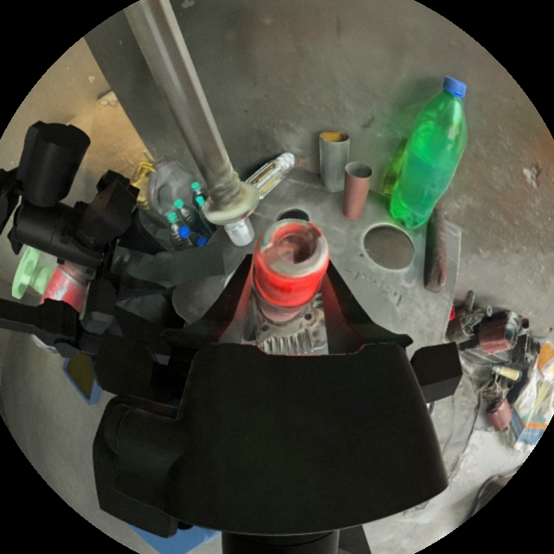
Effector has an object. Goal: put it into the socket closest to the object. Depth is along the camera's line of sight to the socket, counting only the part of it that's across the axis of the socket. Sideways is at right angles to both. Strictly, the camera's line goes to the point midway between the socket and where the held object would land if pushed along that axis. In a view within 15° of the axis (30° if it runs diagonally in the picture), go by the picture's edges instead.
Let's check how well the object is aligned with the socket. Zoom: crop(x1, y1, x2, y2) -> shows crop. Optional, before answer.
crop(180, 120, 400, 340)
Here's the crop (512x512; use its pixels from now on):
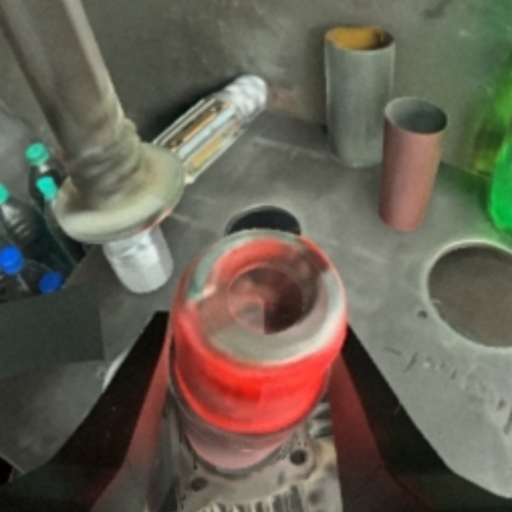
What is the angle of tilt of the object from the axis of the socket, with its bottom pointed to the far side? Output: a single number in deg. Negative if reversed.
12
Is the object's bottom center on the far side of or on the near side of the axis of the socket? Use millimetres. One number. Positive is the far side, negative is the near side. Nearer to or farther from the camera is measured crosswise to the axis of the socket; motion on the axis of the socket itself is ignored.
-0.4
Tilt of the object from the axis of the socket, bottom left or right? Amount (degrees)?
7 deg left
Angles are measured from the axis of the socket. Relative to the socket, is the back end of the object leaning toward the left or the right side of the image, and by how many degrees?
Toward the right side, 7 degrees
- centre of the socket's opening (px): (237, 427)
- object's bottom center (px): (233, 420)
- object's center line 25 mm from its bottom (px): (236, 409)
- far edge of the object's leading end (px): (216, 375)
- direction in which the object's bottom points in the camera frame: [-0.03, 0.29, 0.96]
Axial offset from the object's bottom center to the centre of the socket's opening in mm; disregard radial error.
Can't tell exactly from this far: roughly 0 to 20 mm. A closer look would help.
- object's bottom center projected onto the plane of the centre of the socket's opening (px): (237, 428)
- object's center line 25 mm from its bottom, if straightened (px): (225, 401)
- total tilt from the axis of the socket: 14 deg
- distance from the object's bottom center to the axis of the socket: 0.5 mm
